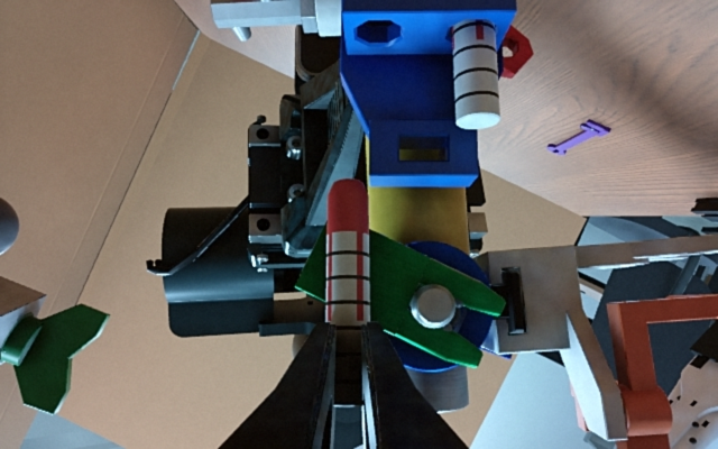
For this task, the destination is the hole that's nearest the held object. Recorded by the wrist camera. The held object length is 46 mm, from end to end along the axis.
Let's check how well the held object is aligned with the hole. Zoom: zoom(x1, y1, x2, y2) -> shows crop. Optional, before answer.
zoom(120, 0, 520, 400)
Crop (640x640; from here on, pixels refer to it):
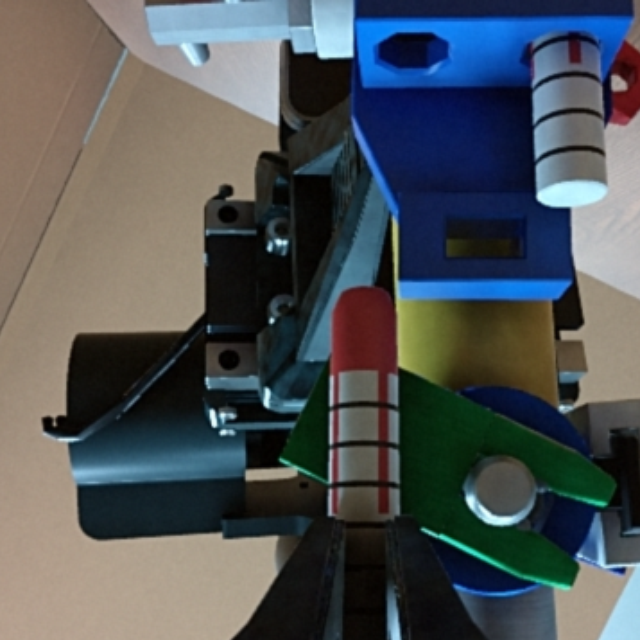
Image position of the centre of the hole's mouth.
[413, 53]
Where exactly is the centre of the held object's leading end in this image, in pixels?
[364, 293]
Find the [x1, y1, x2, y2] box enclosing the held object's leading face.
[336, 283, 392, 302]
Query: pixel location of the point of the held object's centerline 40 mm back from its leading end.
[363, 597]
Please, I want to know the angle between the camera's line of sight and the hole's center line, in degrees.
60.5°
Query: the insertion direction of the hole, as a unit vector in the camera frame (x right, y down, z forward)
[0.00, -0.99, 0.15]
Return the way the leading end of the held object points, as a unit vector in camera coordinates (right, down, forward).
[0.00, -0.97, 0.25]
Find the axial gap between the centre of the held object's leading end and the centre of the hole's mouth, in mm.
31.6 mm
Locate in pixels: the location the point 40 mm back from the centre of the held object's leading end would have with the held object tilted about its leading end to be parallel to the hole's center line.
[364, 594]
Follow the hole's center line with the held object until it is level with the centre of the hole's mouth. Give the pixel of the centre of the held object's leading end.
[364, 77]
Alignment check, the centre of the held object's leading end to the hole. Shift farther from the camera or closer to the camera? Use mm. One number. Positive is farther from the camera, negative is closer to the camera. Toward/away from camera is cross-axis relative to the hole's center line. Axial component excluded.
-6.3
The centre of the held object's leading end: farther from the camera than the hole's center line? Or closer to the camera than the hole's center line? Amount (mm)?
Farther, 6.3 mm
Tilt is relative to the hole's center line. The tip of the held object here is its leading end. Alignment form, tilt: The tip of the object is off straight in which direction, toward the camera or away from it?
The tip is off straight by 6.1° away from the camera.
